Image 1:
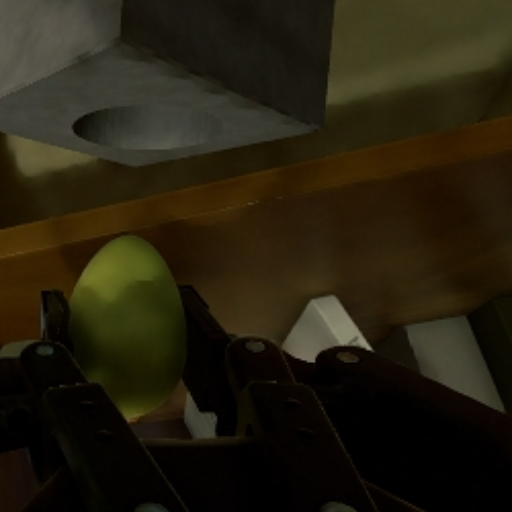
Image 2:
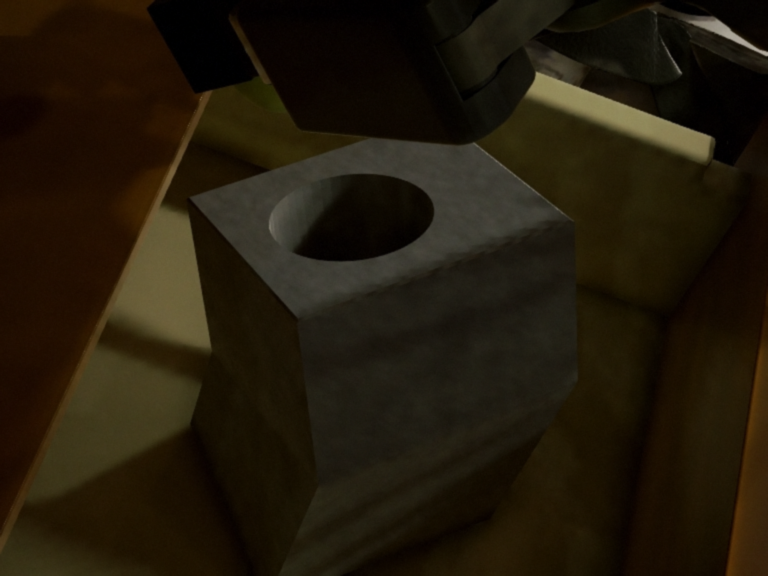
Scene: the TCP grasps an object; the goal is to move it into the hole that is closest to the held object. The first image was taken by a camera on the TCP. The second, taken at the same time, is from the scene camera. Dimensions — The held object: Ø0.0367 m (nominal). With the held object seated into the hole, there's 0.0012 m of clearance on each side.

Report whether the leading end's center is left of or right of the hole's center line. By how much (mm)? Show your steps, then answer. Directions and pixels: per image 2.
Leading end at (284, 108), hole at (351, 215)
Gap along the axis ≈ 26.4 mm
Pushed straight in, it lands at (296, 206)
Its miss has a component of 53.5 px left
Scale that way ≈ 4.22 px/mm
Offset = 53.5 / 4.22 = 12.7 mm
Answer: 12.7 mm left

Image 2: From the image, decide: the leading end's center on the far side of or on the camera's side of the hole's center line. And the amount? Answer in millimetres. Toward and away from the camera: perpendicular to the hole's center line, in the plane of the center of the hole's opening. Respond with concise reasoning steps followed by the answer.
Image 2: leading end at (284, 108), hole at (351, 215)
Image 1: leading end at (129, 235), hole at (145, 130)
Let g be the gap along the axis, d the offset away from image 2's camera, and s the offset to the right in image 2
s ≈ -12.7 mm
In image 2 it looks 26.2 mm out along the axis: 0.85 g + 0.52 d + 0.01 s = 26.2
In image 1 it looks -2.4 mm across the axis (right is positive): -0.94 d - 0.35 s = -2.4
Solving: g = 26.5 mm, d = 7.3 mm
Answer: 7.3 mm to the far side
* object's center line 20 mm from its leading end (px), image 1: (125, 302)
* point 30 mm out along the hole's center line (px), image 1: (137, 243)
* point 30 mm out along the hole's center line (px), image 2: (339, 102)
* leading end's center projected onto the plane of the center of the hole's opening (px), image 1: (136, 145)
